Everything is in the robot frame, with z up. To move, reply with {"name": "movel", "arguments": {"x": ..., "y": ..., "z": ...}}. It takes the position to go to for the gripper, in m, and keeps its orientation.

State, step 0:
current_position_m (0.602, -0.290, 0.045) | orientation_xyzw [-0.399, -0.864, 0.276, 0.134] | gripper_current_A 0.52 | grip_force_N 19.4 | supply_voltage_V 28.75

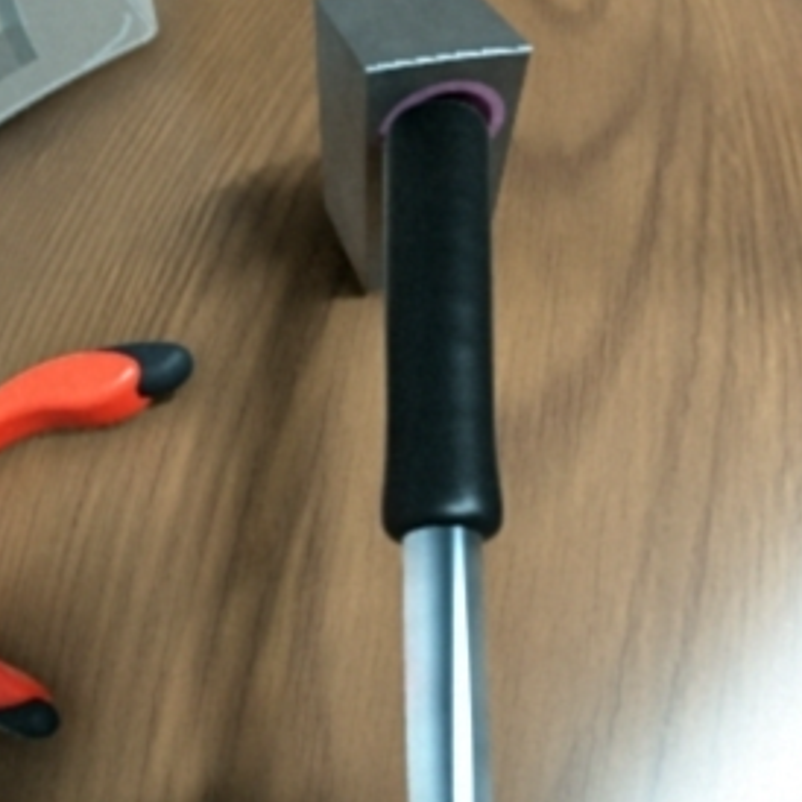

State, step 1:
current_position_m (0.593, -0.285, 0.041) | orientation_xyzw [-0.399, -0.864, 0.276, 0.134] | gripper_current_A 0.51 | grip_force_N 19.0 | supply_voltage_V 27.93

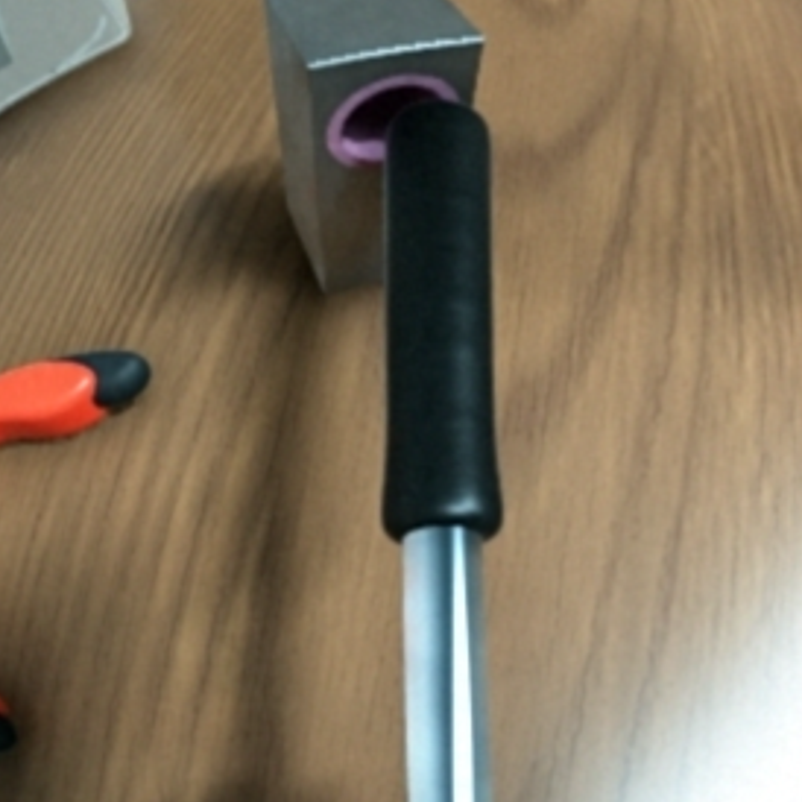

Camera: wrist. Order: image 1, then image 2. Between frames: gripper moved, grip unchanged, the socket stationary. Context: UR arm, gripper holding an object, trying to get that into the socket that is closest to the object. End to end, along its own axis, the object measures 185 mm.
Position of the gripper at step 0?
(0.602, -0.290, 0.045)
